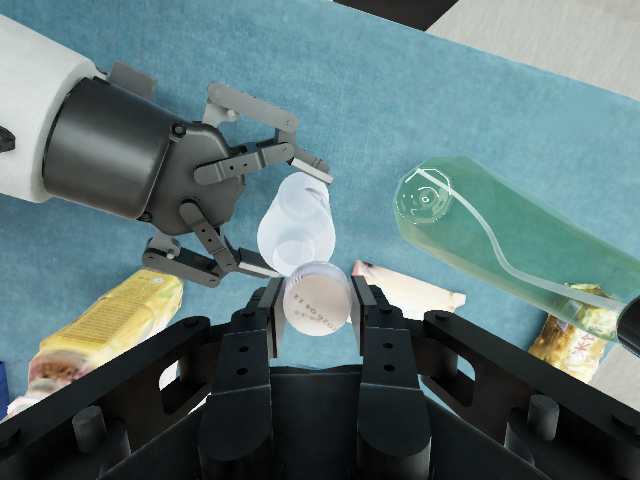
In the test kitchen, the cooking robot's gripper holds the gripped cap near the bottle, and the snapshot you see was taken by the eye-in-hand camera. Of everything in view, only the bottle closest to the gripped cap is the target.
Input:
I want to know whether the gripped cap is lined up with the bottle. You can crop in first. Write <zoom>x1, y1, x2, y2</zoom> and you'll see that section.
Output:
<zoom>240, 220, 410, 390</zoom>
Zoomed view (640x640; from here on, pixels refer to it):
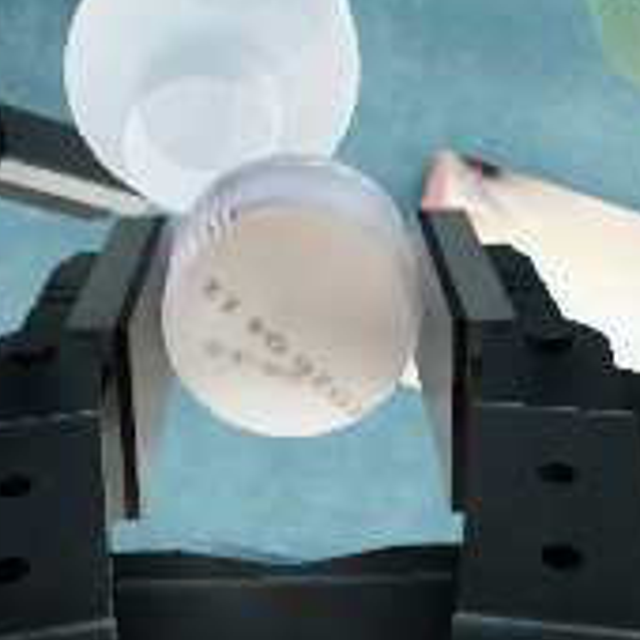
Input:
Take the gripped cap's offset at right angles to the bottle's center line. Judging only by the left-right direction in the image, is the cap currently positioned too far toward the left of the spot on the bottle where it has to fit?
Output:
No
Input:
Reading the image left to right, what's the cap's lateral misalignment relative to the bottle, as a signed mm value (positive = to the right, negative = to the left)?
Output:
+14.5 mm
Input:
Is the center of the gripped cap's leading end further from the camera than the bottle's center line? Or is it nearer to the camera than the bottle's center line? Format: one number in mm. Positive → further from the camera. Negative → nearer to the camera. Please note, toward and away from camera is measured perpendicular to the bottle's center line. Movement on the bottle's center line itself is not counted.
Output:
+3.0
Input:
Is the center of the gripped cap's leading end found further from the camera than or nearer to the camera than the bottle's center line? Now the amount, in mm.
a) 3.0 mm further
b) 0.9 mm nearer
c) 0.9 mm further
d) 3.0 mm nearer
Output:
a
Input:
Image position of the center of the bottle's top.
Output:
[200, 148]
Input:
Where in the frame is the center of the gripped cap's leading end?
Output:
[292, 267]
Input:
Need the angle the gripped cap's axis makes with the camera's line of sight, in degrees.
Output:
22
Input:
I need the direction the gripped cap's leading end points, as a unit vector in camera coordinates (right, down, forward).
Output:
[-0.01, -0.21, 0.98]
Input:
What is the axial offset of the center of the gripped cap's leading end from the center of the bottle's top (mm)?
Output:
32.9
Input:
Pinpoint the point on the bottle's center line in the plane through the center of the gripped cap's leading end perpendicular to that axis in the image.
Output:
[186, 243]
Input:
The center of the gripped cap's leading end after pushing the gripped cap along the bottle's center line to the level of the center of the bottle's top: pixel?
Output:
[288, 169]
